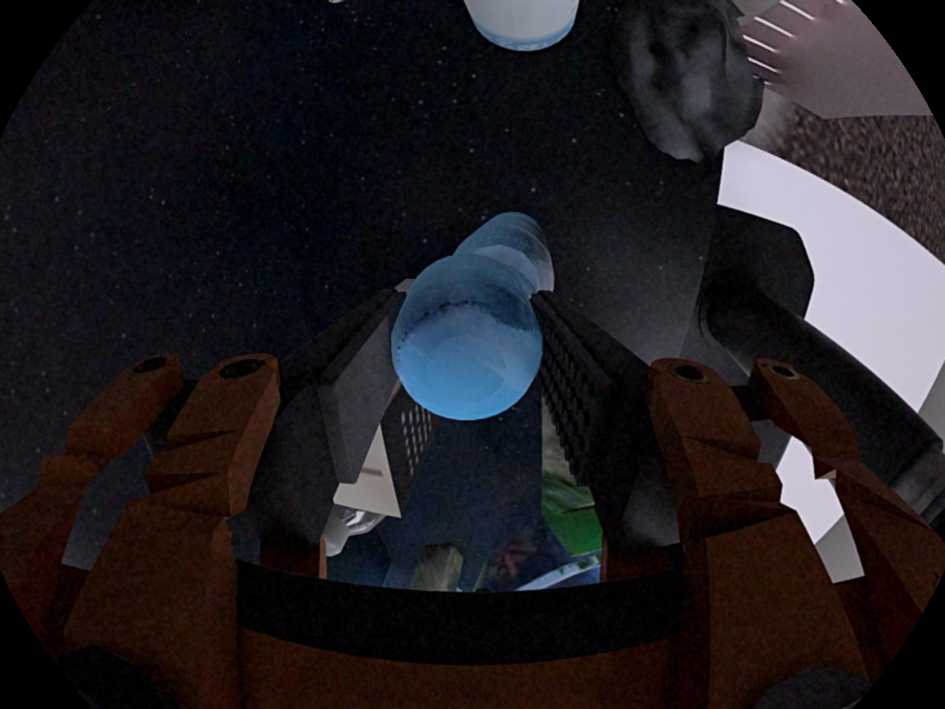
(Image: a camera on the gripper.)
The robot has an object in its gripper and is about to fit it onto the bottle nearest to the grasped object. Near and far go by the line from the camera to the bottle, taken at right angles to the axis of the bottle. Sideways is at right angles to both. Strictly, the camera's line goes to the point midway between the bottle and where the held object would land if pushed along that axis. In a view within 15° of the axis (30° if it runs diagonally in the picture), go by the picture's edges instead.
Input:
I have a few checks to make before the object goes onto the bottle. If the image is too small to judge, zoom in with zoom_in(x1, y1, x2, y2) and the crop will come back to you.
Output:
zoom_in(320, 140, 570, 390)
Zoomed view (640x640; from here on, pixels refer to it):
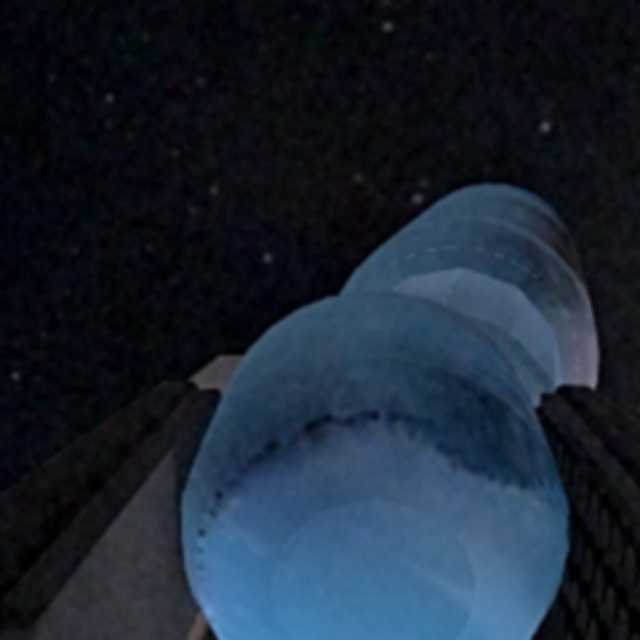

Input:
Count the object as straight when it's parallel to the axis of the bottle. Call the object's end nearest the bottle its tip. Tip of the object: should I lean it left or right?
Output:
Right.

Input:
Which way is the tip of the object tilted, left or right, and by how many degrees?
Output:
Left, 10 degrees

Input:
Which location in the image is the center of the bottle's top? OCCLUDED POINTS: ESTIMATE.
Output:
(434, 435)

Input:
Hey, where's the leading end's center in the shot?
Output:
(376, 448)

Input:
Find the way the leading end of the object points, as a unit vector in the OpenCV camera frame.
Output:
[-0.01, -0.49, 0.87]

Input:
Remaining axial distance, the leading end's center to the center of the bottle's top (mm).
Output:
6 mm

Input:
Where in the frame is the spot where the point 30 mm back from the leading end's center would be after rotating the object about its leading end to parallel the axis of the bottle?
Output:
(317, 563)

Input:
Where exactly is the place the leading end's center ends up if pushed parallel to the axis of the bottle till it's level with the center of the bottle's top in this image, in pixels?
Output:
(384, 432)

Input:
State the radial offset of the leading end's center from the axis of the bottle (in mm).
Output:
6 mm
